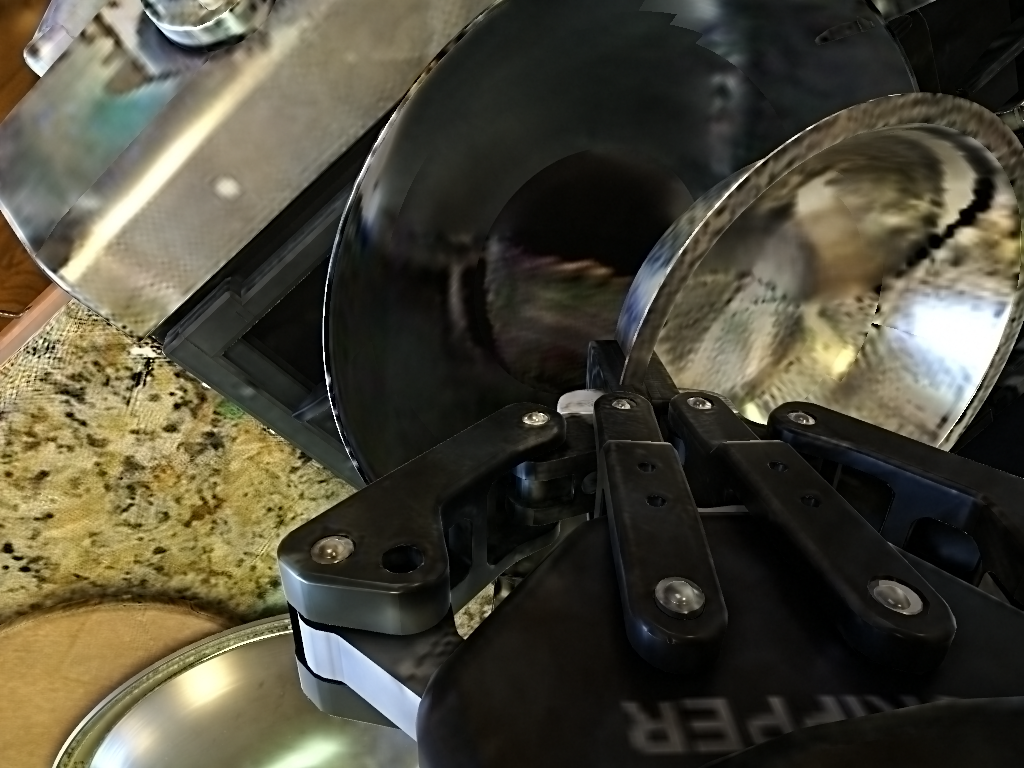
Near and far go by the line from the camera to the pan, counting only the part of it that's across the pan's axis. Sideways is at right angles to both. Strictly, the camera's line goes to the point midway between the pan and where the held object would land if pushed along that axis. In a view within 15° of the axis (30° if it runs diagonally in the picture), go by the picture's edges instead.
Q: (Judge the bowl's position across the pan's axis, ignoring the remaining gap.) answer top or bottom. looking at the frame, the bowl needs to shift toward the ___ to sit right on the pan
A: bottom
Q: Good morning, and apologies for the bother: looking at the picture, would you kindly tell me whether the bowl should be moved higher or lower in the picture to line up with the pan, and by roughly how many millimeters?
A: Lower, by 17 mm
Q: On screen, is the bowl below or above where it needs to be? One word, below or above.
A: above
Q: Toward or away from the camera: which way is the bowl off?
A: Toward the camera
